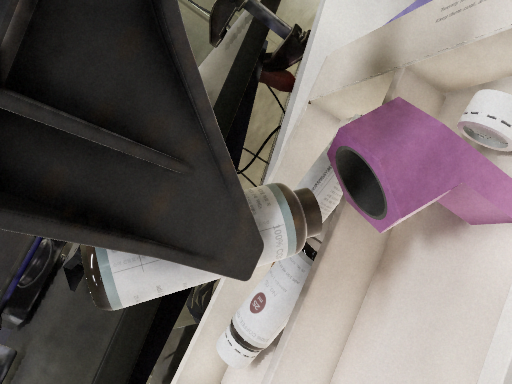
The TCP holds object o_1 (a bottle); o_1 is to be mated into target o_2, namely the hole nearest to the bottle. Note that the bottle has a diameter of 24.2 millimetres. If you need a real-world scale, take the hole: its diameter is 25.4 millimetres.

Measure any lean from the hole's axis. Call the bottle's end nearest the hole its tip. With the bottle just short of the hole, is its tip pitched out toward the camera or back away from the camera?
Back away from the camera
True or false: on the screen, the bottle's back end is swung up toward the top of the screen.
True
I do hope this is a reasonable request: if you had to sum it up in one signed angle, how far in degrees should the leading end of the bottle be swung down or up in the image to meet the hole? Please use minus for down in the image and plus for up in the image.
+13°
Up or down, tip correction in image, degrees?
Up 13°
